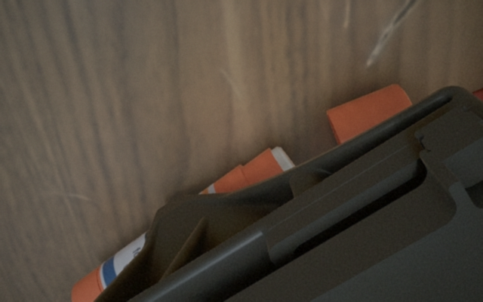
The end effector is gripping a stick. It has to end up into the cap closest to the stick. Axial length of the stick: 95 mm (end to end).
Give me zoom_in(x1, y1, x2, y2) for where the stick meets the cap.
zoom_in(270, 80, 410, 220)
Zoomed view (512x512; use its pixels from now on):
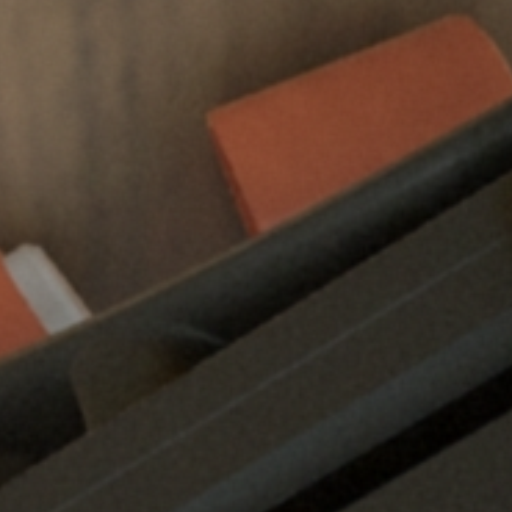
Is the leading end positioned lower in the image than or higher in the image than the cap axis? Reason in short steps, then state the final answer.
Leading end at (93, 323), cap at (255, 237)
Gap along the axis ≈ 17.8 mm
Pushed straight in, it lands at (262, 256)
Its miss has a component of 20.7 px toward the bottom of the picture
Scale that way ≈ 10.28 px/mm
Offset = 20.7 / 10.28 = 2.0 mm
Answer: Lower
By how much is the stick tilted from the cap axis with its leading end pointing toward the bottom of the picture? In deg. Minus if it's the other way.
-14
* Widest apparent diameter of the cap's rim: 243 px
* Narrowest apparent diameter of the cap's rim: 11 px
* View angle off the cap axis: 88 degrees
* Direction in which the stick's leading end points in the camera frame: [0.81, -0.58, -0.11]
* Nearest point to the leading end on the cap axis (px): (84, 304)
